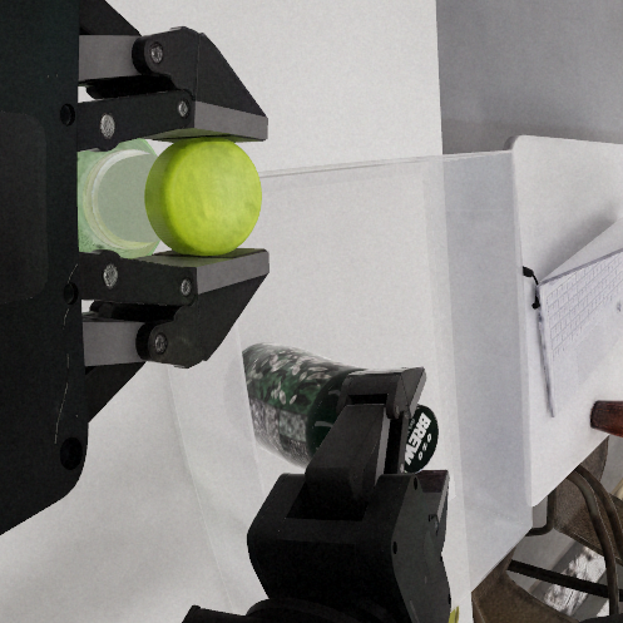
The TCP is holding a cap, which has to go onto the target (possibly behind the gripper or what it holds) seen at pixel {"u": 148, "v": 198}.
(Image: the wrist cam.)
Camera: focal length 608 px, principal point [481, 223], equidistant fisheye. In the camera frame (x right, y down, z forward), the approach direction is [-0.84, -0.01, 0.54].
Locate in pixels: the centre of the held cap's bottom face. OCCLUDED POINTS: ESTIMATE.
[195, 196]

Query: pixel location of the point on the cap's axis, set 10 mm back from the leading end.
[214, 196]

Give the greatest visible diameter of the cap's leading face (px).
117

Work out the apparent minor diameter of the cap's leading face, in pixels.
99

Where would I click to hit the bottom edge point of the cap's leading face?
[198, 255]

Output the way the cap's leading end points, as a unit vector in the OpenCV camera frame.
[-0.82, -0.02, 0.57]

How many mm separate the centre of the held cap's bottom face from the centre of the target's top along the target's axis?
25.3 mm

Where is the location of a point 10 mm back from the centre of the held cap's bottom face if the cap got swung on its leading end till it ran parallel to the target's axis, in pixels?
[215, 195]

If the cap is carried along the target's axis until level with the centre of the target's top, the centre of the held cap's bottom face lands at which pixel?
[154, 199]

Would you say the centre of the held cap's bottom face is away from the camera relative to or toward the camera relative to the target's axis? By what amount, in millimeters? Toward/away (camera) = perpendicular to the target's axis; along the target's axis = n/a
1.9 mm away

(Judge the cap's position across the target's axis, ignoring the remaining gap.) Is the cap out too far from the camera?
Yes

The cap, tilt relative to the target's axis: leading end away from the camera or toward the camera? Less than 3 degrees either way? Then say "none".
none

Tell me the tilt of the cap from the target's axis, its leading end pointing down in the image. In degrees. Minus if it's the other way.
0

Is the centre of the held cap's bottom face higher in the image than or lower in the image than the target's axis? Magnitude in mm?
0.3 mm lower
